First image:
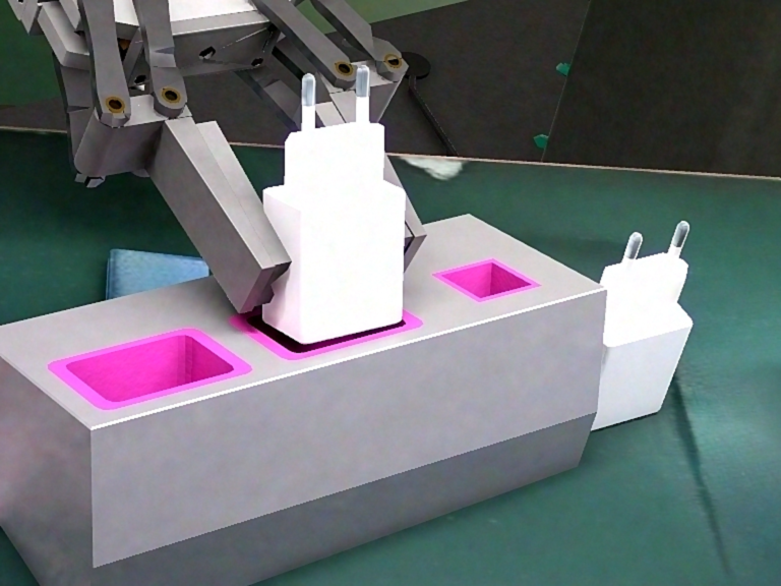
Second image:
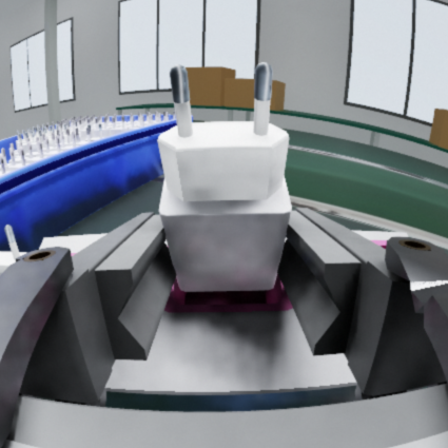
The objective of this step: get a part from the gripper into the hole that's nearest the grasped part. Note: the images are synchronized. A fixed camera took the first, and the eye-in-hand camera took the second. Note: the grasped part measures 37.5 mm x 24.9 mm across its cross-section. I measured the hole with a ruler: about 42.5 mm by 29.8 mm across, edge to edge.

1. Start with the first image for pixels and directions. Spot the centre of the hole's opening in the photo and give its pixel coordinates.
(326, 321)
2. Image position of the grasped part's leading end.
(332, 321)
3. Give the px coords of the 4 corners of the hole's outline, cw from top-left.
(242, 319), (355, 290), (410, 324), (295, 355)
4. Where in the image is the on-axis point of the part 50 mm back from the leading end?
(334, 166)
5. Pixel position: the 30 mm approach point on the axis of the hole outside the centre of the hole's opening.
(328, 231)
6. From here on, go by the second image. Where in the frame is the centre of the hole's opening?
(227, 272)
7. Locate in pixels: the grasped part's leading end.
(226, 265)
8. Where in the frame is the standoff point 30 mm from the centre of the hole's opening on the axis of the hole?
(228, 217)
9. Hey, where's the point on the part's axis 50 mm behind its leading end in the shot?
(224, 164)
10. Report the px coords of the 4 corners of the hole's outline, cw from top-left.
(177, 245), (274, 244), (283, 302), (172, 304)
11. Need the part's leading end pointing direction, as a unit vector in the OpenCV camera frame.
[0.05, 0.54, 0.84]
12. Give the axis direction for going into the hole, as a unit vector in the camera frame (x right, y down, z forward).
[0.02, 0.58, 0.81]
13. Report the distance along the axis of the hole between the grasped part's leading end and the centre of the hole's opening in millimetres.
1.0 mm
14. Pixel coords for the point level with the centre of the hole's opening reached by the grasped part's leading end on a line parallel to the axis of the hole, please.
(226, 267)
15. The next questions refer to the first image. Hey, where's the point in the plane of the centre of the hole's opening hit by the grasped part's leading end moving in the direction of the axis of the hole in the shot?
(332, 324)
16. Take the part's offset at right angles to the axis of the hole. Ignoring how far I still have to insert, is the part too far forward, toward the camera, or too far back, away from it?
It's too far forward.
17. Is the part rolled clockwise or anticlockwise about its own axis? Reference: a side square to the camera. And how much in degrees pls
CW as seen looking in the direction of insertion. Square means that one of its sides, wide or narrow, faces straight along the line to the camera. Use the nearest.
Anticlockwise, 34°
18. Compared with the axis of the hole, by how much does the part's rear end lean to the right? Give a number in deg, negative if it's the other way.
-1
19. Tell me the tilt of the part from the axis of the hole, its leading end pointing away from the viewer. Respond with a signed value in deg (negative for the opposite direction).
-3
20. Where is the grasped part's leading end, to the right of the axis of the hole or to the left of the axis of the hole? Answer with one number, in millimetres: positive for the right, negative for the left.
1.8
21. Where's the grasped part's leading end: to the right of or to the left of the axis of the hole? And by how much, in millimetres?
Right, 1.8 mm
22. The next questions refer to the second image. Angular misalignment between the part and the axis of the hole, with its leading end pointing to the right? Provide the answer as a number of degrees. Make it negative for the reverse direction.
1
